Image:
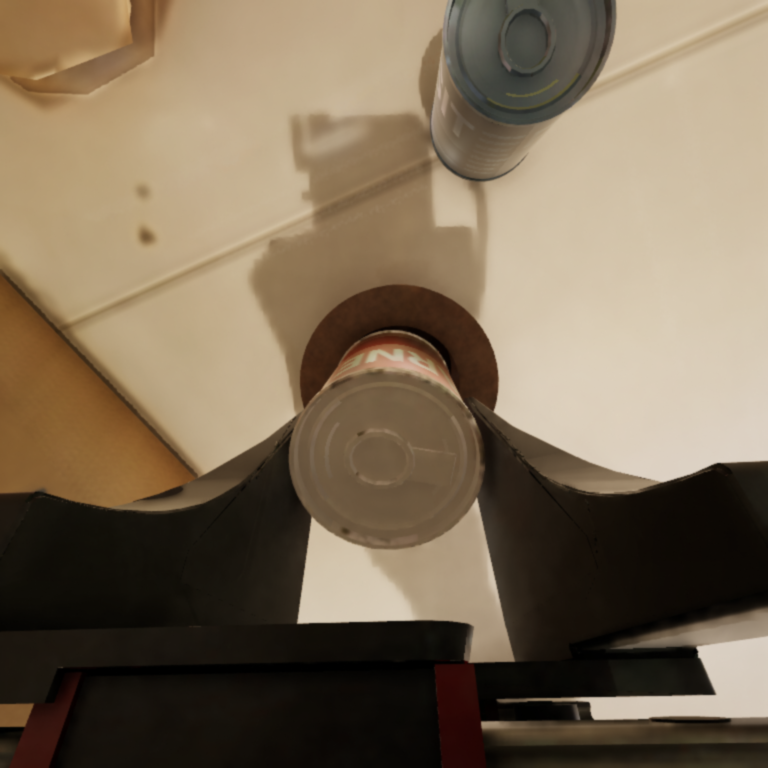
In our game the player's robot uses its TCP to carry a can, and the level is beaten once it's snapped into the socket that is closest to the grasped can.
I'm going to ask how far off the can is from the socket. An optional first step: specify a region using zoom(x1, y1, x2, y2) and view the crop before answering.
zoom(230, 280, 460, 510)
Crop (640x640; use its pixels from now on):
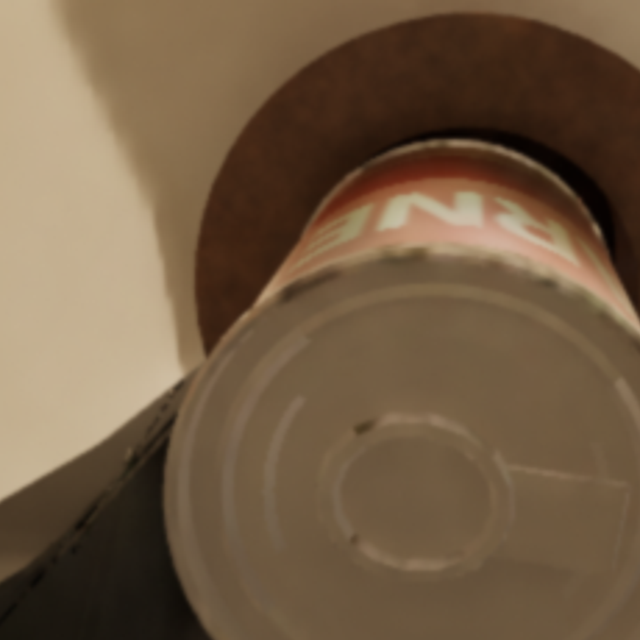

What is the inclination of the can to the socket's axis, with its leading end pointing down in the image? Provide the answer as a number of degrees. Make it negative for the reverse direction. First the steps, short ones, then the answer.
Leading end at (451, 301)
50 mm back along its center line: (444, 405)
If it were straight, that would be at (439, 403)
The difference has a component of 2.3 px down in the image
At about 7.69 px/mm, that's 2.3 / 7.69 = 0.3 mm
Its rear end leans asin(0.3 / 50) = 0° that way
Answer: 0

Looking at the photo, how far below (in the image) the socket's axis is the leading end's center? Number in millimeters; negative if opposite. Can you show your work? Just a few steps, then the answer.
Leading end at (451, 301), socket at (467, 298)
Gap along the axis ≈ 2.6 mm
Pushed straight in, it lands at (452, 297)
Its miss has a component of 0.7 px up in the image
Scale that way ≈ 5.79 px/mm
Offset = 0.7 / 5.79 = 0.1 mm
Answer: -0.1

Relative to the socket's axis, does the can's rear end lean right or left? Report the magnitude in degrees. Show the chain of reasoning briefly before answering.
Leading end at (451, 301)
50 mm back along its center line: (444, 405)
If it were straight, that would be at (439, 403)
The difference has a component of 5.1 px right
At about 8.13 px/mm, that's 5.1 / 8.13 = 0.6 mm
Its rear end leans asin(0.6 / 50) = 1° that way, so its leading end points left
Answer: right, 1°

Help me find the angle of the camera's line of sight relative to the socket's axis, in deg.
14°
